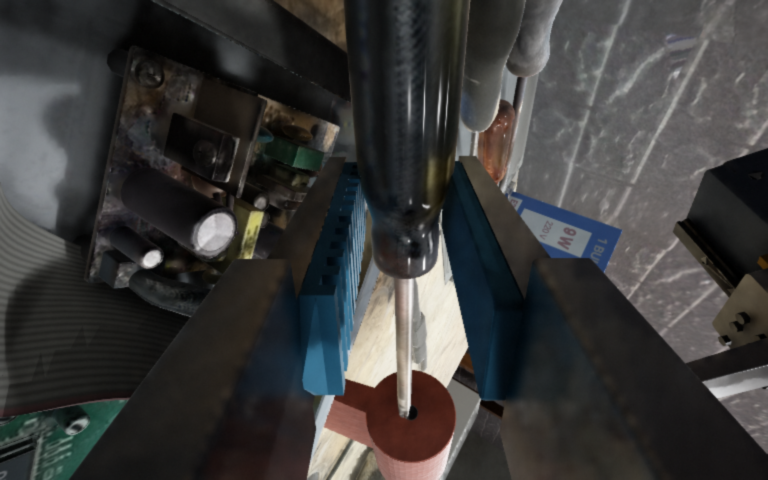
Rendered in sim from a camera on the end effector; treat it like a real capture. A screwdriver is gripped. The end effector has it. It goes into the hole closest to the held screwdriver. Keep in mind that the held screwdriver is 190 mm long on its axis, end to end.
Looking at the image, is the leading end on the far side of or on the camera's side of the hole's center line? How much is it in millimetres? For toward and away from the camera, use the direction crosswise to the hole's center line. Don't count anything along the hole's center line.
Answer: camera's side, 4.9 mm
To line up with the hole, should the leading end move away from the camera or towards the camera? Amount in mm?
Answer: away, 4.9 mm
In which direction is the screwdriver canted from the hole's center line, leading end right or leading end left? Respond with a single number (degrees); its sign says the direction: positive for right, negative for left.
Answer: -1.2
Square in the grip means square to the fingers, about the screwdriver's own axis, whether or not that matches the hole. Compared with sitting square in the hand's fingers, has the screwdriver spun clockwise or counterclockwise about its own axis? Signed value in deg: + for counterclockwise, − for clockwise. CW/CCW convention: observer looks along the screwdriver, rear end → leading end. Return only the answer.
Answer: -13.7
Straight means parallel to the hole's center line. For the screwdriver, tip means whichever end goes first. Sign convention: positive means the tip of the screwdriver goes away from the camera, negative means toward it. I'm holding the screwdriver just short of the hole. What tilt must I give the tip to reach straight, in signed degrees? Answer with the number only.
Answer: 3.0
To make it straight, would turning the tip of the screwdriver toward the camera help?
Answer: No
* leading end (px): [404, 416]
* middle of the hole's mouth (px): [410, 412]
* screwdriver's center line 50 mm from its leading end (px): [404, 356]
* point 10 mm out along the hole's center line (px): [410, 404]
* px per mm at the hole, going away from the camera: 2.3
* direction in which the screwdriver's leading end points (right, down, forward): [0.03, 0.71, 0.71]
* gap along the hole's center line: 10.1 mm
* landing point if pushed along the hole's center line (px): [404, 424]
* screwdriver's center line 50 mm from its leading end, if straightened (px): [401, 364]
